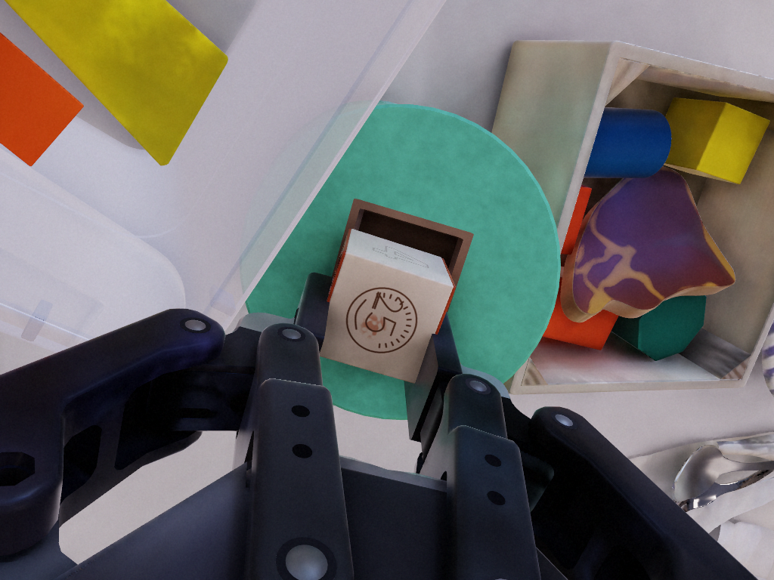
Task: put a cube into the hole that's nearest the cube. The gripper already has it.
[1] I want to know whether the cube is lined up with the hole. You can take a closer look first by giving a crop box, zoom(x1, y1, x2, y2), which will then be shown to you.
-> zoom(250, 120, 570, 440)
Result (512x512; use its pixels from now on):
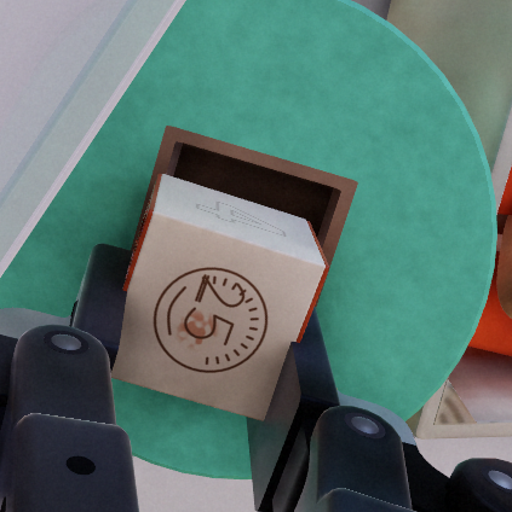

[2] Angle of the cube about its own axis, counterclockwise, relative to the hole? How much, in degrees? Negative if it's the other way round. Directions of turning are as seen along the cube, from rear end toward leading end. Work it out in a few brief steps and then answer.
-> Across its leading end, its midline runs from [134, 242] to [283, 289]
Matched to the hole, that would run from [133, 246] to [285, 286]
So it's rolled about 3° clockwise
So: -3

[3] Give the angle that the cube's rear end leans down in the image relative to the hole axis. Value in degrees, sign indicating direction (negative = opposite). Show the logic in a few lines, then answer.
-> Leading end at [210, 266]
20 mm back along its center line: [212, 301]
If it were straight, that would be at [200, 292]
The difference has a component of 9.3 px down in the image
At about 5.79 px/mm, that's 9.3 / 5.79 = 1.6 mm
Its rear end leans asin(1.6 / 20) = 5° that way, so its leading end points up in the image
So: 5

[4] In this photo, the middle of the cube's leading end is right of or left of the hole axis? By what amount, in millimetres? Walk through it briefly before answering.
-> Leading end at [210, 266], hole at [234, 243]
Gap along the axis ≈ 2.4 mm
Pushed straight in, it lands at [211, 263]
Its miss has a component of 23.4 px left
Scale that way ≈ 5.27 px/mm
Offset = 23.4 / 5.27 = 4.4 mm
So: left, 4.4 mm

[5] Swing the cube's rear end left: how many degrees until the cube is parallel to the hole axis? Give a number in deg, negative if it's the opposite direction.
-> 6

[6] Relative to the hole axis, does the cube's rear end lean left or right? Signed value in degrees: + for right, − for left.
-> 6

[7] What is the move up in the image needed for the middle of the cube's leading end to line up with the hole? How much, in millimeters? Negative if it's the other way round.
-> 4.0

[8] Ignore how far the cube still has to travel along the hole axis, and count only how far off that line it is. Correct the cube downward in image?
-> No

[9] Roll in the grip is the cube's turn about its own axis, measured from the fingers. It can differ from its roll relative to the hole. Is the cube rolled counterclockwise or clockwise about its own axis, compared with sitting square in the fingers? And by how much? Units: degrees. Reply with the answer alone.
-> clockwise, 1°

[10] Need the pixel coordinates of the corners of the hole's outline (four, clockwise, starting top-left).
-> [174, 140], [341, 189], [292, 342], [131, 294]

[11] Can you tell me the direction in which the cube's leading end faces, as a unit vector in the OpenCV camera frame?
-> [-0.03, -0.30, 0.95]
